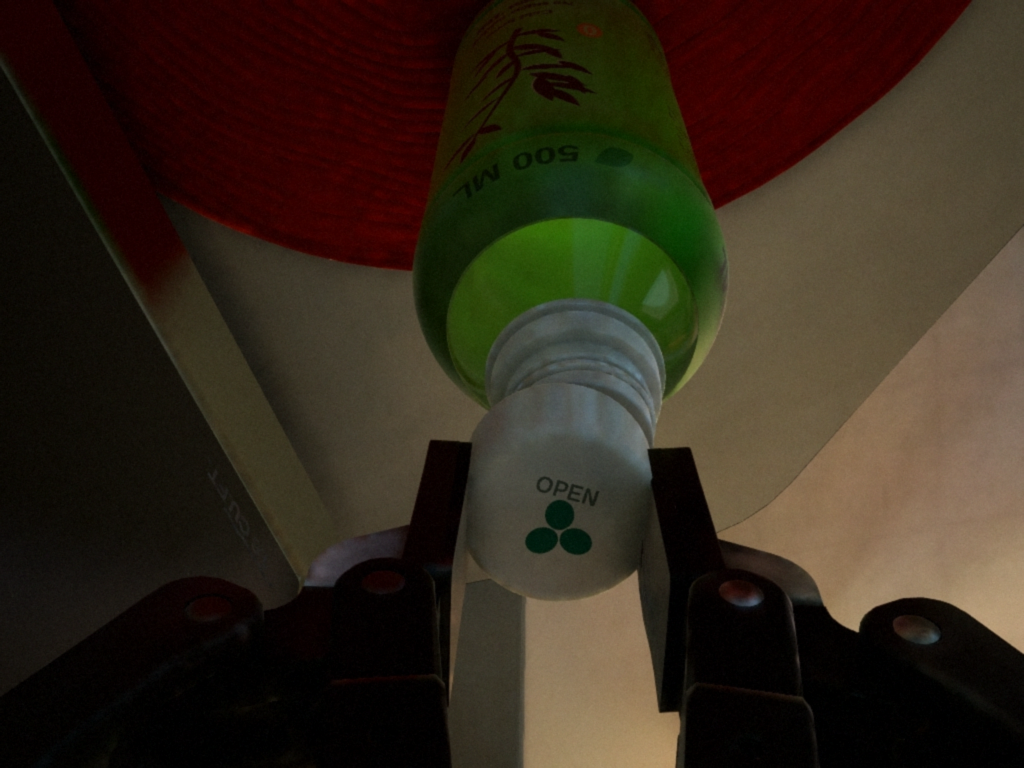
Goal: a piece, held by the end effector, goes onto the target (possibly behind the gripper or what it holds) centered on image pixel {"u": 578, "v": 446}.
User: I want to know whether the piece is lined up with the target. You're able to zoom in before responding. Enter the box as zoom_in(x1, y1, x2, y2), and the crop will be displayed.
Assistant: zoom_in(290, 330, 650, 690)
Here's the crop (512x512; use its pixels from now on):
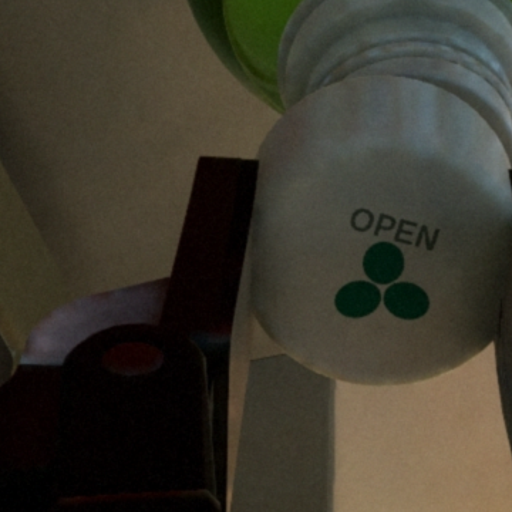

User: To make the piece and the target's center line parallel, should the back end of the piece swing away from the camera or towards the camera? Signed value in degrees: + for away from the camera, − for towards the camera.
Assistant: 10
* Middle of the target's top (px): (409, 165)
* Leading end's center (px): (380, 194)
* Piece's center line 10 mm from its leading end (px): (381, 236)
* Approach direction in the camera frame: [0.02, -0.54, 0.84]
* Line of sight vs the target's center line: 36 degrees
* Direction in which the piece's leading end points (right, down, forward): [0.03, -0.38, 0.93]
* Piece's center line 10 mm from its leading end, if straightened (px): (382, 250)
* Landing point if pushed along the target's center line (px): (380, 166)
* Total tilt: 10 degrees
